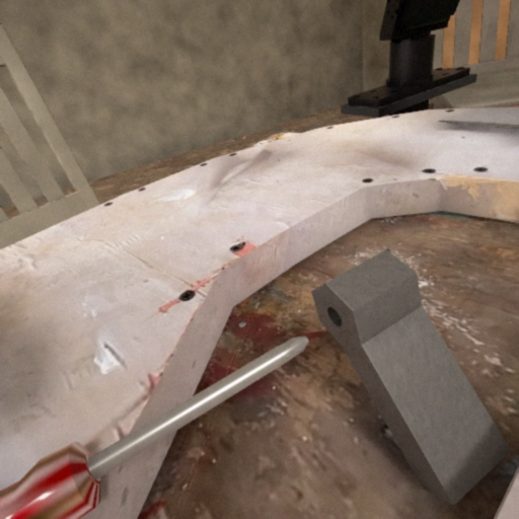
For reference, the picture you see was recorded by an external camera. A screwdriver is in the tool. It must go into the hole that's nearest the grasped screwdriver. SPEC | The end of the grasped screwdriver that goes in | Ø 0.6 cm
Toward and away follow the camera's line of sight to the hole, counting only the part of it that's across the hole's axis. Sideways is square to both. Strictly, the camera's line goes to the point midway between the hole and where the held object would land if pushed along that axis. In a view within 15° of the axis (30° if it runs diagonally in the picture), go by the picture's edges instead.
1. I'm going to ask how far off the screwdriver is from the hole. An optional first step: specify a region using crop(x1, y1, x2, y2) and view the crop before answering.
crop(200, 250, 350, 400)
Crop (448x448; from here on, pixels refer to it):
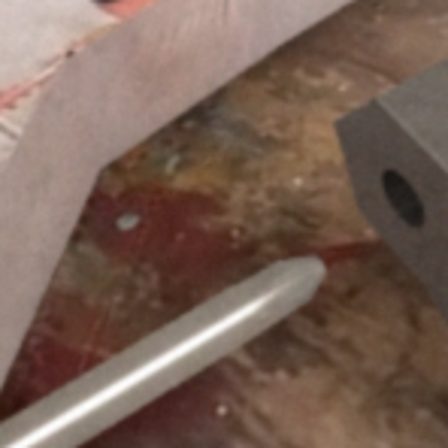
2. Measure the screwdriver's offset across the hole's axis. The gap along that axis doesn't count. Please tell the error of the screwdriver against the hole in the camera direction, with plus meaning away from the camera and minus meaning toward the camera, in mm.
+2.1 mm
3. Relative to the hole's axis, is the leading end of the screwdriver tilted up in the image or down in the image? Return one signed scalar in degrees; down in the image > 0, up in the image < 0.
0
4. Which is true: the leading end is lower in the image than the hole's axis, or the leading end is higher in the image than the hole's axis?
Lower
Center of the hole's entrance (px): (402, 198)
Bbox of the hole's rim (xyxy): [381, 169, 425, 228]
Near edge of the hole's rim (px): (415, 191)
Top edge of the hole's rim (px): (384, 170)
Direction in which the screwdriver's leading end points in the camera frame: [0.85, -0.42, 0.31]
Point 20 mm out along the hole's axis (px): (260, 283)
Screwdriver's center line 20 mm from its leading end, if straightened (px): (170, 354)
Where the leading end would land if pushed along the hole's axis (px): (403, 214)
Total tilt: 1°
